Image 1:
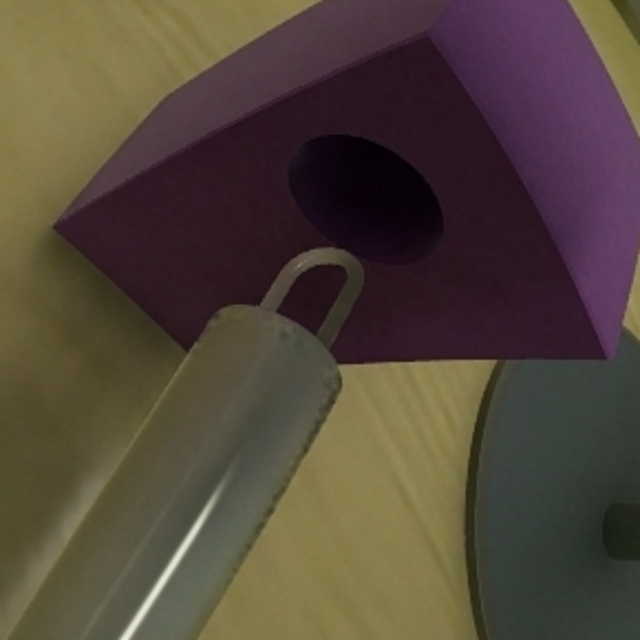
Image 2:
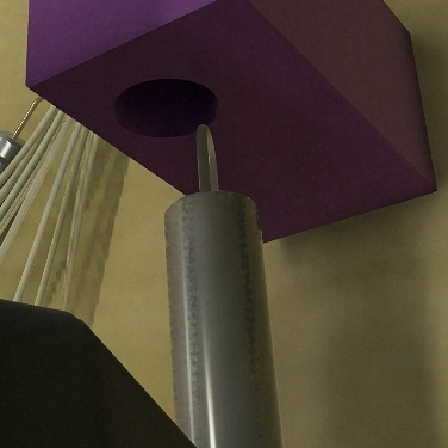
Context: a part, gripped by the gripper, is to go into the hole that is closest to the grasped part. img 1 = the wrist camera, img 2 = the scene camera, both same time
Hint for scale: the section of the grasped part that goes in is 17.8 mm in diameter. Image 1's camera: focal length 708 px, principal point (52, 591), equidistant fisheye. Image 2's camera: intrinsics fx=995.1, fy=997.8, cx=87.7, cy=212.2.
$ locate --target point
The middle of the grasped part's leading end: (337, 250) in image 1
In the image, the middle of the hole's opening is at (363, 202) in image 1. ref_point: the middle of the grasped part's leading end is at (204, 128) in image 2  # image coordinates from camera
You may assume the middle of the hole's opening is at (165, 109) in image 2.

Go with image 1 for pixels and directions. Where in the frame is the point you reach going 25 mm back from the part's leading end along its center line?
(253, 394)
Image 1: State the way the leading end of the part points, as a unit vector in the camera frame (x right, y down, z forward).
[0.53, -0.84, 0.05]
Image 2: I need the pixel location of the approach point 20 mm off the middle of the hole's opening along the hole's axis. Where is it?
(168, 200)
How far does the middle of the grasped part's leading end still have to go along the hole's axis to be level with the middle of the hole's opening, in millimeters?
3 mm
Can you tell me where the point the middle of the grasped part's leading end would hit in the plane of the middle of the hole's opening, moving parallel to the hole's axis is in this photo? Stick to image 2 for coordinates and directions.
(204, 117)
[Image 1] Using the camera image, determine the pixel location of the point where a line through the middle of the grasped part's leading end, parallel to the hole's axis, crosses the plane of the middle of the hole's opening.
(344, 238)
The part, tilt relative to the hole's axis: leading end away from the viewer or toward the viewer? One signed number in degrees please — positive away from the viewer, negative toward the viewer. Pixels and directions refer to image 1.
-1
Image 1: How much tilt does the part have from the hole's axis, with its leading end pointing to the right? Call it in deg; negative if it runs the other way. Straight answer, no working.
-1
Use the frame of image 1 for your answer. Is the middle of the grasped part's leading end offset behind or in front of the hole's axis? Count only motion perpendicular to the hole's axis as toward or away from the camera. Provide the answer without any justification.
Behind
